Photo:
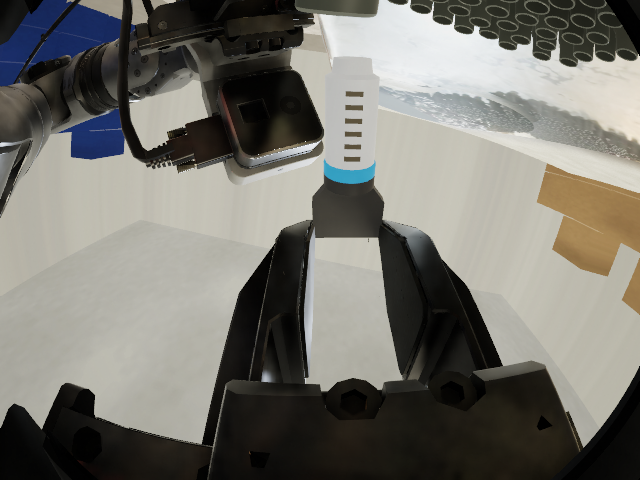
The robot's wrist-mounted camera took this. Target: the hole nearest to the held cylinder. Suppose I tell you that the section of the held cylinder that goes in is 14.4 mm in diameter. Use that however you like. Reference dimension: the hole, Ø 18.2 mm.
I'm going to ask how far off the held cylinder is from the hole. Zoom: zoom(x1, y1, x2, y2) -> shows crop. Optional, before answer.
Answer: zoom(240, 0, 490, 250)
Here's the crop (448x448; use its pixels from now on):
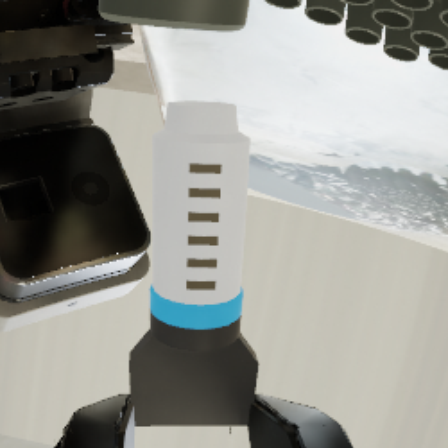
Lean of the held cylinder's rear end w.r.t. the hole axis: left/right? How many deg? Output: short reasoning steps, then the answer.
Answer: Leading end at (201, 103)
50 mm back along its center line: (192, 385)
If it were straight, that would be at (170, 355)
The difference has a component of 23.0 px right
At about 5.23 px/mm, that's 23.0 / 5.23 = 4.4 mm
Its rear end leans asin(4.4 / 50) = 5° that way, so its leading end points left
=> Right, 5 deg
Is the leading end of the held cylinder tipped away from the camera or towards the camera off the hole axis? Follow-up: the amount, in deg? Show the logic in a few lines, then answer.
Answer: Leading end at (201, 103)
50 mm back along its center line: (192, 385)
If it were straight, that would be at (170, 355)
The difference has a component of 31.7 px towards the camera
At about 3.56 px/mm, that's 31.7 / 3.56 = 8.9 mm
Its rear end leans asin(8.9 / 50) = 10° that way, so its leading end points away from the camera
=> Away, 10 deg
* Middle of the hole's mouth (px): (171, 19)
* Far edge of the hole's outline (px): (174, 14)
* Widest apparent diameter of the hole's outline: 130 px
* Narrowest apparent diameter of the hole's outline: 13 px
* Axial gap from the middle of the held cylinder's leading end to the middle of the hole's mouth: 11.9 mm
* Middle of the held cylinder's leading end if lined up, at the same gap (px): (165, 93)
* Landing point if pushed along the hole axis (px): (210, 26)
